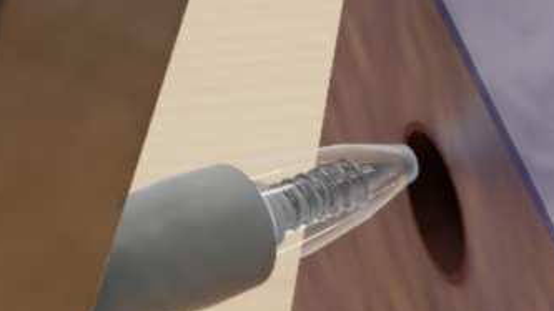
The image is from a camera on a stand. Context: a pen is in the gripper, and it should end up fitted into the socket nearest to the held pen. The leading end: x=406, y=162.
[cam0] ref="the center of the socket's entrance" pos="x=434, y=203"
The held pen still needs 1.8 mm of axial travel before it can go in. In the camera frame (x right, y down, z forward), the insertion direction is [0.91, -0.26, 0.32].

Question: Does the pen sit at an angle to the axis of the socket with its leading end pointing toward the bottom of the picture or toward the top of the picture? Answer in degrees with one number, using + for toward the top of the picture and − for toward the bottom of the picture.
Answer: +4

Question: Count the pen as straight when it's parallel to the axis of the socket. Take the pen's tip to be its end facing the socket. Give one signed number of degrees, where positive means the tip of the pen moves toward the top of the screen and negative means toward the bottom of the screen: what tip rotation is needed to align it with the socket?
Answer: -4

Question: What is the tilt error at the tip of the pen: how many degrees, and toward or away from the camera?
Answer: 15° away from the camera

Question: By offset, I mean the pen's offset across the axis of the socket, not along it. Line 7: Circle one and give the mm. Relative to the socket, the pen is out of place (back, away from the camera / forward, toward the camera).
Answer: Forward, toward the camera, 1.2 mm

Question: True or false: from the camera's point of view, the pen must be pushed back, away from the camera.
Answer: True
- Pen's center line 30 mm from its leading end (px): x=117, y=269
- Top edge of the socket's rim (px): x=414, y=130
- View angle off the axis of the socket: 72°
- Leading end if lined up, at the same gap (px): x=415, y=208
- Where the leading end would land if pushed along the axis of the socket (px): x=426, y=156
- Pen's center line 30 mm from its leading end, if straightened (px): x=75, y=252
